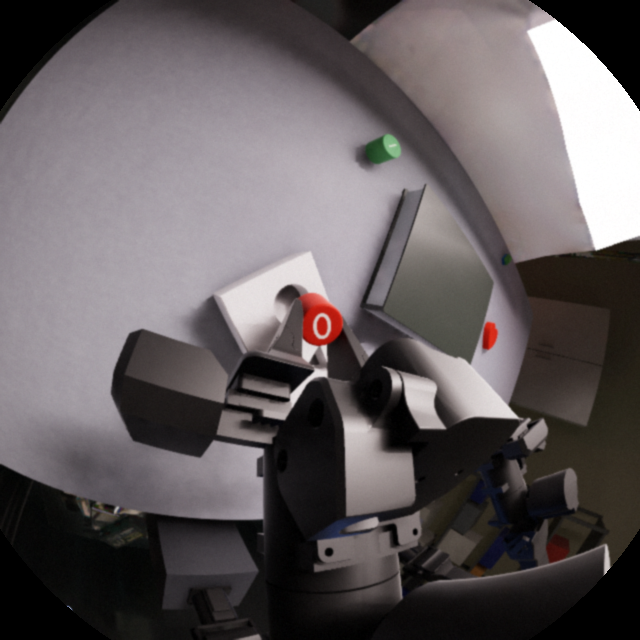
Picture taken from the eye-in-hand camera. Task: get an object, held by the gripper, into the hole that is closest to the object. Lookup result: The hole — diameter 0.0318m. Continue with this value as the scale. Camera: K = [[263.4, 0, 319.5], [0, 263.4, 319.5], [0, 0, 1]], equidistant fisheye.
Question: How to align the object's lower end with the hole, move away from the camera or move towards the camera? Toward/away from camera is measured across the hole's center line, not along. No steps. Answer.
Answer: Towards
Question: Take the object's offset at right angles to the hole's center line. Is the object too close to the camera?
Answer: No.
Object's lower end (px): (310, 311)
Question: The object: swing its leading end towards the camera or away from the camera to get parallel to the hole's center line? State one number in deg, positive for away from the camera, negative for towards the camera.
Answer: -11.4
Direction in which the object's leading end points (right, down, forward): [-0.29, -0.36, 0.89]
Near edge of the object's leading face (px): (292, 305)
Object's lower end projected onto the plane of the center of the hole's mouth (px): (301, 309)
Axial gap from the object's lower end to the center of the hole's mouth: 13.8 mm
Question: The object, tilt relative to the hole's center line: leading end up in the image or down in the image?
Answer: Up
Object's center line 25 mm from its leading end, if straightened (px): (330, 316)
